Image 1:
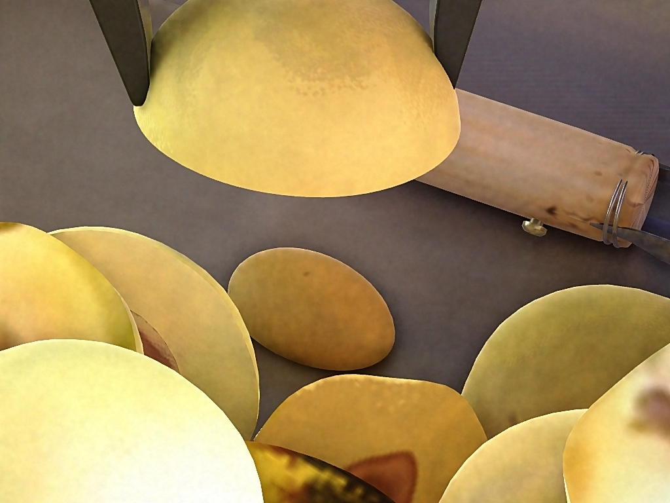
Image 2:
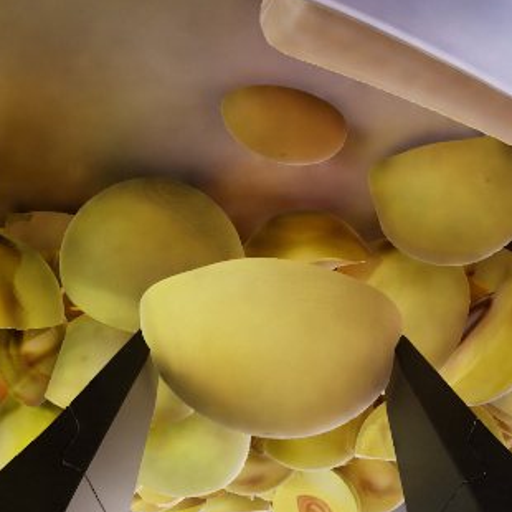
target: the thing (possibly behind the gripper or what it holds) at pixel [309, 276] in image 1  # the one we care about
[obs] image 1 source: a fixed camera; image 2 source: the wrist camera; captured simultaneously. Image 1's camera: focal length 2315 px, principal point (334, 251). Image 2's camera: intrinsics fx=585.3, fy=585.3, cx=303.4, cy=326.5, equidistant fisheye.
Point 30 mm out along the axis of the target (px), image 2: (287, 254)
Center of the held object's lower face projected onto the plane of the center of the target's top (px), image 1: (292, 276)
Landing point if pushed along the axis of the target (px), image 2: (272, 155)
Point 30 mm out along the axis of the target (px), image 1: (311, 180)
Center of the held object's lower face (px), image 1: (295, 116)
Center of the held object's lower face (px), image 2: (274, 323)
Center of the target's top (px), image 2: (285, 155)
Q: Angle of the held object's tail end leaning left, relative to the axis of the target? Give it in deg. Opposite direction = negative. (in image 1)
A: 2
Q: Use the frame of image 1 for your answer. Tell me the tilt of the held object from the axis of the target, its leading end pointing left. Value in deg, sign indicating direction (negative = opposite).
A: -2
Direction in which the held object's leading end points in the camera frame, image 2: [-0.02, -0.91, 0.41]
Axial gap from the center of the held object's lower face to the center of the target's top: 49 mm
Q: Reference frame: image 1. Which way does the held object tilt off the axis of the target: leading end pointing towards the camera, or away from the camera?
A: Towards
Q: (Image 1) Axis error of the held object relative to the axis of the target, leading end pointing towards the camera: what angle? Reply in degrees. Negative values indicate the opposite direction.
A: 11
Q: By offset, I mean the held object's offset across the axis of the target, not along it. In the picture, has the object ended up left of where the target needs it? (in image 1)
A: Yes
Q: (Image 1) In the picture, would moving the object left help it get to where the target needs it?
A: No
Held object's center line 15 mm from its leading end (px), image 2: (275, 378)
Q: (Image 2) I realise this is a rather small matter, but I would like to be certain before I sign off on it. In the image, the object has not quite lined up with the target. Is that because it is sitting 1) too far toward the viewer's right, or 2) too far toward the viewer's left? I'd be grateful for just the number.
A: 2
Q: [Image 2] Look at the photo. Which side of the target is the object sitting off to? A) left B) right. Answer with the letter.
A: A
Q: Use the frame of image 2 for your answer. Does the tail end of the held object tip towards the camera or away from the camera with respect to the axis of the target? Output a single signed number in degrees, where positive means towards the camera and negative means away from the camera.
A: 11
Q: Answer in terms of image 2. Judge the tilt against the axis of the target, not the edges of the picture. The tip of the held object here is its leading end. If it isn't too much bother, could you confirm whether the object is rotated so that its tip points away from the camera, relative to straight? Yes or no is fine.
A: Yes
